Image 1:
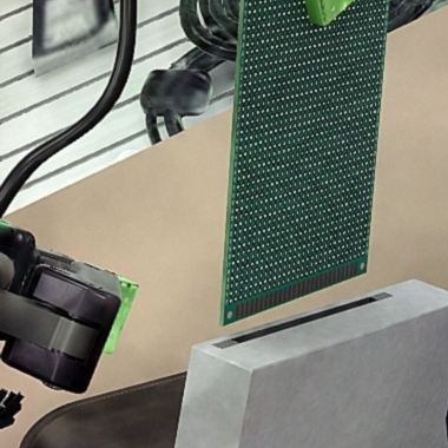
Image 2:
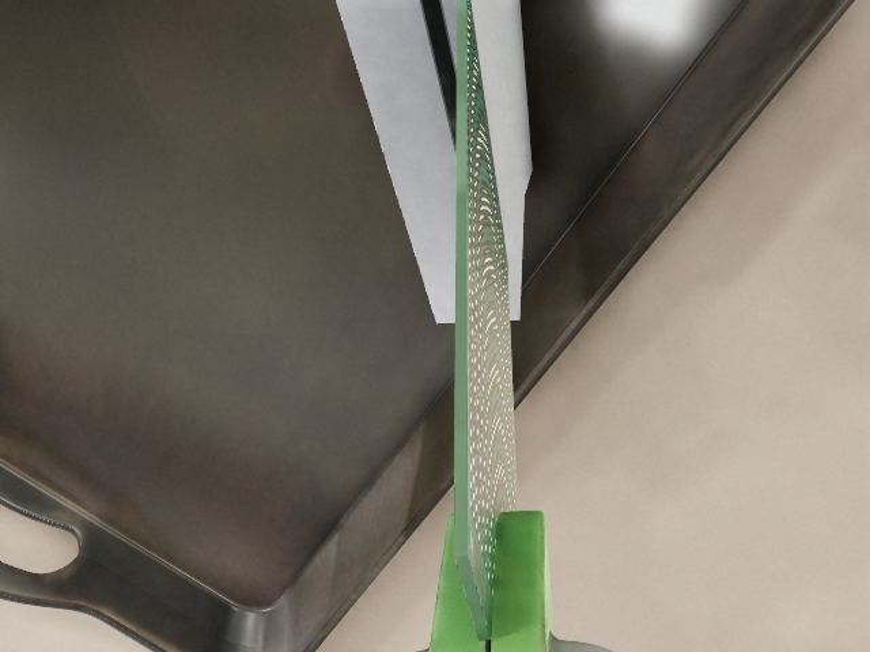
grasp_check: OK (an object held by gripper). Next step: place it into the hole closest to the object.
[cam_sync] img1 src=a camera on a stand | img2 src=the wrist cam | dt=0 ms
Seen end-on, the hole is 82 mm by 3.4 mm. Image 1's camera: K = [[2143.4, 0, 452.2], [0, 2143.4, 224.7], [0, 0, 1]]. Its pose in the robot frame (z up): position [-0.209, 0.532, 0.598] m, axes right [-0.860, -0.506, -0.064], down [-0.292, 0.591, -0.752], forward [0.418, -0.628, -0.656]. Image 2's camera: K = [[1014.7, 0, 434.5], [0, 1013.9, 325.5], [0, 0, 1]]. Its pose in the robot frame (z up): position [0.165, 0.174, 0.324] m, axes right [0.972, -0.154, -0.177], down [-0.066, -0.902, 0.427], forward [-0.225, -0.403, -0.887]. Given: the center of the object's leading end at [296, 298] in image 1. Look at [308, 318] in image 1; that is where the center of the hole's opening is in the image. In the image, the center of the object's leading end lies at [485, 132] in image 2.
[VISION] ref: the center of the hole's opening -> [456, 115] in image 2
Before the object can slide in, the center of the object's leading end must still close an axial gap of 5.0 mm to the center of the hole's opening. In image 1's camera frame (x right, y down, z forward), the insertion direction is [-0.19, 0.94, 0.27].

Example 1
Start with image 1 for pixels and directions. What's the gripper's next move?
Swing the object's rear end 5.8° right, pivoting on its leading end. Shift the object 5 mm right and 4 mm toward the camera. Then push it straight in.
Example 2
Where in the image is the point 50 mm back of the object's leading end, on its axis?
[306, 154]
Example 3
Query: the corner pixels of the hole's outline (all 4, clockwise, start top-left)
[231, 339], [370, 297], [378, 300], [239, 342]
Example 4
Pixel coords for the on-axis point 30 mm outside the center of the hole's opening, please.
[324, 234]
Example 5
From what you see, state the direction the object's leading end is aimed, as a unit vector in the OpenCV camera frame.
[-0.09, 0.95, 0.29]
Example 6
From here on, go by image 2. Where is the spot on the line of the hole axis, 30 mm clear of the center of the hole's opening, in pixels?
[446, 219]
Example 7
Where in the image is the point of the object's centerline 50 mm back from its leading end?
[490, 308]
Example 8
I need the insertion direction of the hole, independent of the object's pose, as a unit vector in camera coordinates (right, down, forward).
[0.08, -0.81, 0.58]
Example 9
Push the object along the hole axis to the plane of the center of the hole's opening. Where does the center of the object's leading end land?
[487, 116]
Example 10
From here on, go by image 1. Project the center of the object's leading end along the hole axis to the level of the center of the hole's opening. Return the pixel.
[293, 312]
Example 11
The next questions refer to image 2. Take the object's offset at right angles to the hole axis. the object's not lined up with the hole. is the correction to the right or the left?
to the left
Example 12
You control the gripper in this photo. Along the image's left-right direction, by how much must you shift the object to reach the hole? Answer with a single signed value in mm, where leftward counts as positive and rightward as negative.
+7 mm
